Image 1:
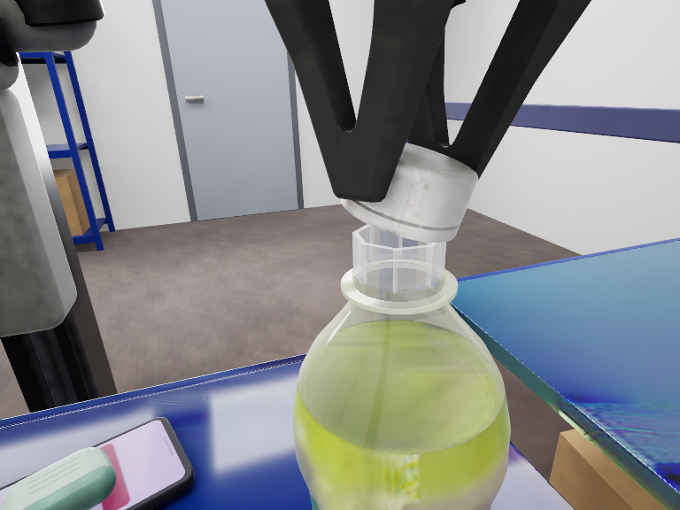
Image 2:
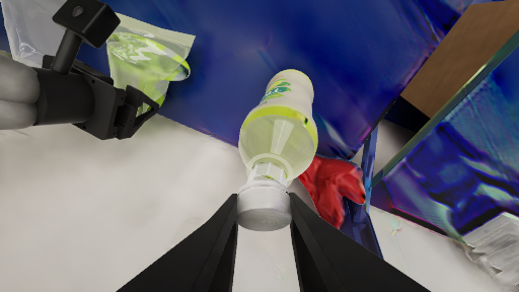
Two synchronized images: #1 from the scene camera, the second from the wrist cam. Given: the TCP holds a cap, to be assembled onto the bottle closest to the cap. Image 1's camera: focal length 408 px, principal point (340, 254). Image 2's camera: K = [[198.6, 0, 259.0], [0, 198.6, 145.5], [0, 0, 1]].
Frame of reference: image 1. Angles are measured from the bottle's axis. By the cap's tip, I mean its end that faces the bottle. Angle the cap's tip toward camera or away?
toward
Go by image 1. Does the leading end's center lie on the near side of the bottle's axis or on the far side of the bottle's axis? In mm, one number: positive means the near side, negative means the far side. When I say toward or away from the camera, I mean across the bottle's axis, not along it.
0.3
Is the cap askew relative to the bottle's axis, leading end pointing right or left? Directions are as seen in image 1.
left
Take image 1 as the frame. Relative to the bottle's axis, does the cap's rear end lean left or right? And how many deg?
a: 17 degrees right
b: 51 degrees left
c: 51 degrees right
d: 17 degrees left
a
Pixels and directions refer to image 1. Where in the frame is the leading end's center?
(398, 214)
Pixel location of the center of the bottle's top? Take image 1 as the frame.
(399, 233)
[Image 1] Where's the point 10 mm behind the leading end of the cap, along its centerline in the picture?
(410, 177)
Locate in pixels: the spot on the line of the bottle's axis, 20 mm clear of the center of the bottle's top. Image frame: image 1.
(400, 156)
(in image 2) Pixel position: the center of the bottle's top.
(265, 188)
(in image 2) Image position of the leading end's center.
(263, 195)
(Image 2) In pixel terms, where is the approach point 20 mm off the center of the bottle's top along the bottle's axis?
(259, 215)
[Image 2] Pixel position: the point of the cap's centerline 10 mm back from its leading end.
(263, 211)
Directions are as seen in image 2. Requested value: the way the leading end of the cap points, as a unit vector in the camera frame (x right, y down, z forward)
[0.00, -0.71, 0.70]
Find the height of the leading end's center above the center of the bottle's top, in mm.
5.4
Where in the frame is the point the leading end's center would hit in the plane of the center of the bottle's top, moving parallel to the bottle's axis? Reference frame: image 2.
(265, 188)
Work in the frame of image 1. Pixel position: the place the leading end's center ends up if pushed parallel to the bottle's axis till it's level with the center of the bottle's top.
(397, 233)
